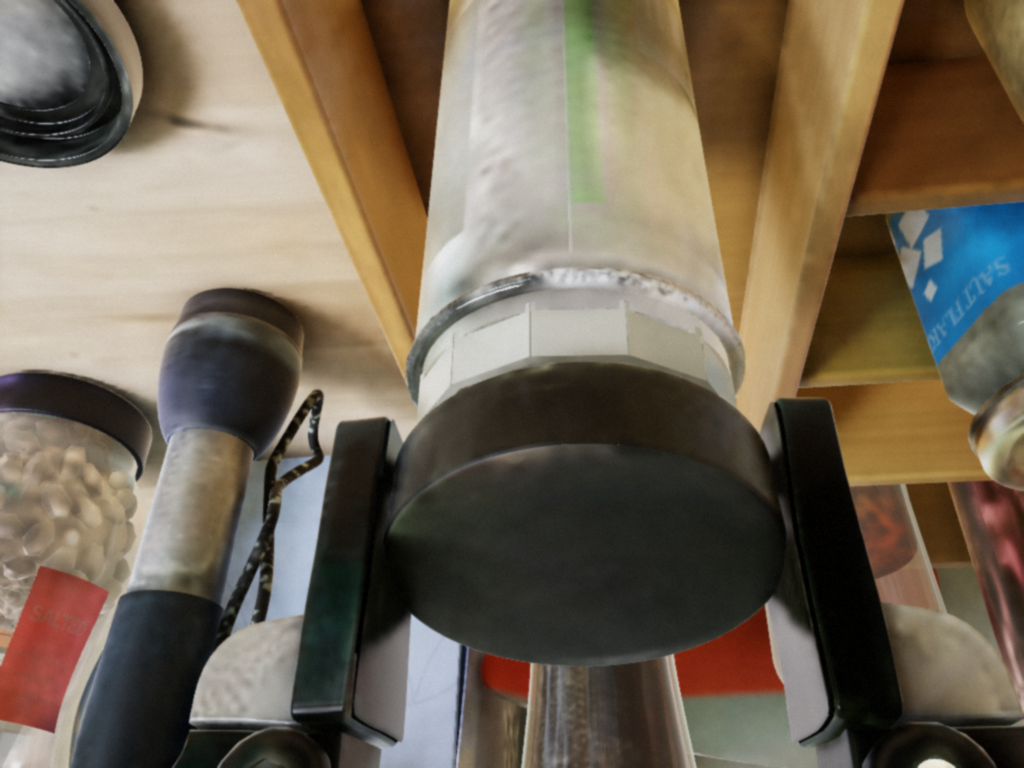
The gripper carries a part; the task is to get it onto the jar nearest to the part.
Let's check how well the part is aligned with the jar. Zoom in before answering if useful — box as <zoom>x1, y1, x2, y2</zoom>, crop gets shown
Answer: <zoom>340, 160, 940, 760</zoom>
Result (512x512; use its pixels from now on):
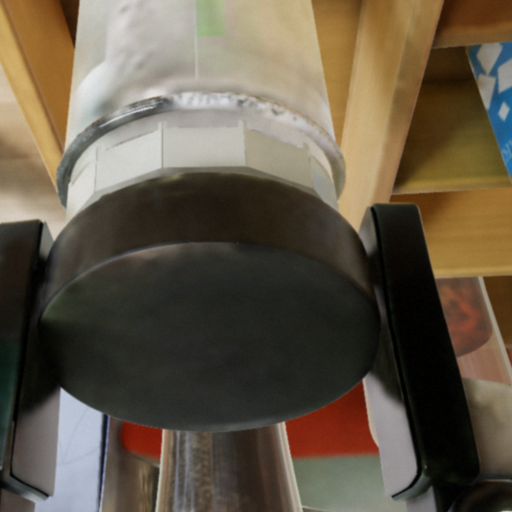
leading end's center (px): (204, 287)
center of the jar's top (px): (201, 244)
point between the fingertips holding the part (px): (201, 224)
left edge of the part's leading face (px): (47, 291)
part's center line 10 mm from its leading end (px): (207, 341)
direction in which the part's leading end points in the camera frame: [0.02, -0.71, 0.71]
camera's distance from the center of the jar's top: 11.3 cm
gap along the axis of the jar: 7.3 mm
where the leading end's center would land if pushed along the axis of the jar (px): (203, 246)
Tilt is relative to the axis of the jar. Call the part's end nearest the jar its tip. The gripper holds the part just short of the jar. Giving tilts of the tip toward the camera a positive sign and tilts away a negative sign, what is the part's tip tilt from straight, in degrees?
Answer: -11°
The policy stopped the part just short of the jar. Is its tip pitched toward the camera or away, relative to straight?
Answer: Its tip is pitched away from the camera.
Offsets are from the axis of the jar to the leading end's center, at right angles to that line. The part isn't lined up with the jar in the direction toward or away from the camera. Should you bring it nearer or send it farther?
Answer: Nearer
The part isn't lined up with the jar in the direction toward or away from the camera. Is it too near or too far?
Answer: Too far
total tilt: 11°
